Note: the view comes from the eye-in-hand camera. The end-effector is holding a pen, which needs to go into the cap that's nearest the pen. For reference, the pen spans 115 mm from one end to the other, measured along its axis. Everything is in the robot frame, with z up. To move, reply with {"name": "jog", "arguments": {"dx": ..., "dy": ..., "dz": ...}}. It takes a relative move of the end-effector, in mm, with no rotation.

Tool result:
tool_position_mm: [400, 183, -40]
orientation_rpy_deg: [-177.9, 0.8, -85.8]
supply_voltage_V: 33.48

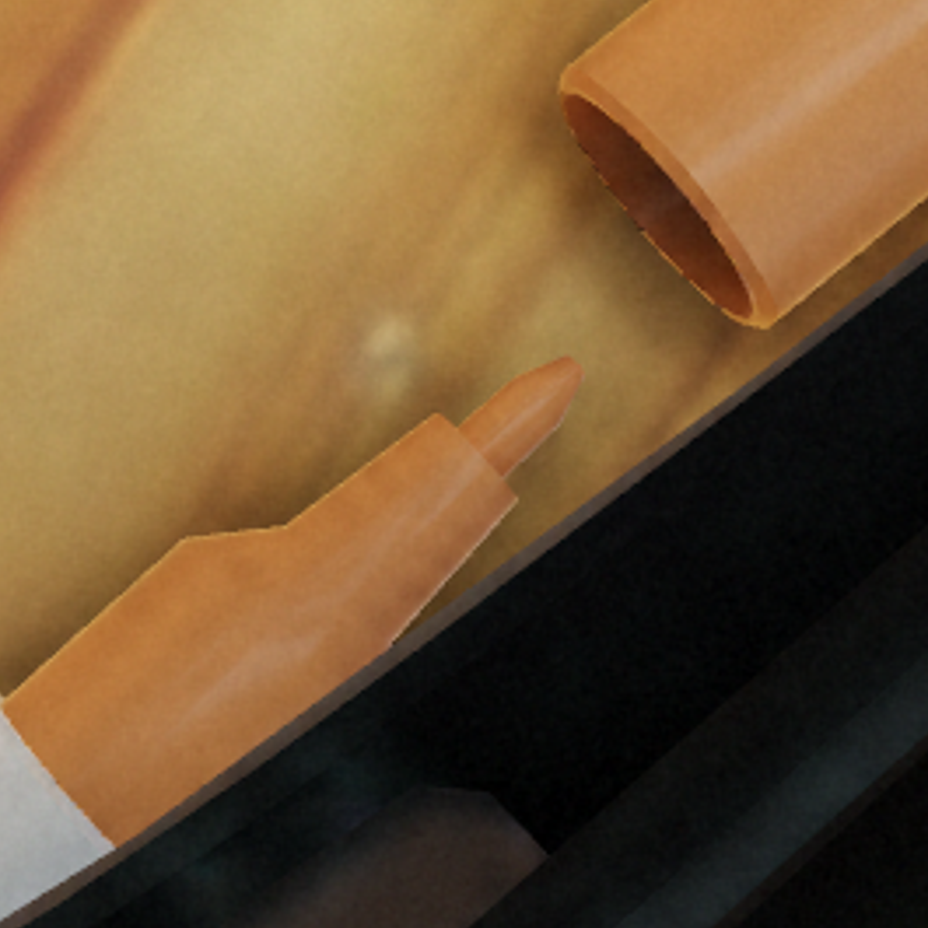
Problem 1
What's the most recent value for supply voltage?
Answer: 33.48 V
